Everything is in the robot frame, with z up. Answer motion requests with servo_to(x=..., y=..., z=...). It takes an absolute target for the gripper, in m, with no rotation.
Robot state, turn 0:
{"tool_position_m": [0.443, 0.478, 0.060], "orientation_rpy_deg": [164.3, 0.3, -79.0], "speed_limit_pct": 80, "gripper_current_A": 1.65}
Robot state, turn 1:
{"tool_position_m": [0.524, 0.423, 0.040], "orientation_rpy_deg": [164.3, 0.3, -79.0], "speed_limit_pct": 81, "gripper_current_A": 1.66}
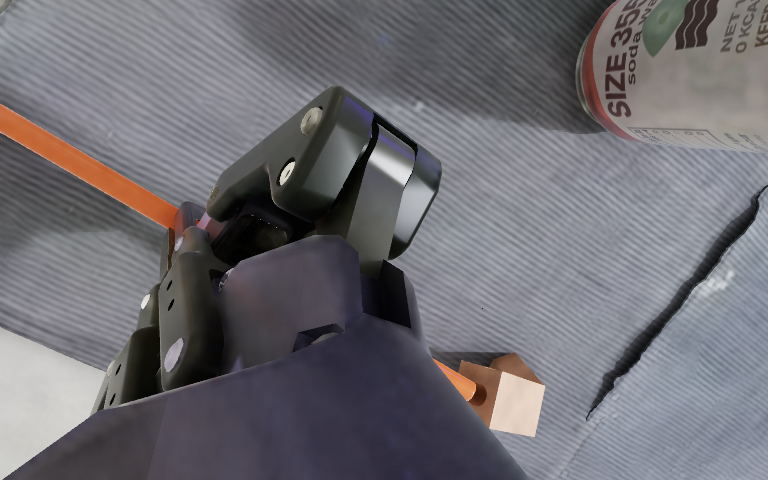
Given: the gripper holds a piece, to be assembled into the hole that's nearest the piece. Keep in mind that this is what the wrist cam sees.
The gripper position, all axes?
[0.524, 0.423, 0.040]

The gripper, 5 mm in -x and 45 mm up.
servo_to(x=0.519, y=0.423, z=0.085)

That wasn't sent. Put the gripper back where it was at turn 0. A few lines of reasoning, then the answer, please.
Now at [0.524, 0.423, 0.040]
Move by [-0.081, 0.055, 0.020]
x: 0.524 - 0.081 = 0.443
y: 0.423 + 0.055 = 0.478
z: 0.040 + 0.020 = 0.060
=> servo_to(x=0.443, y=0.478, z=0.060)

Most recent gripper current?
1.66 A
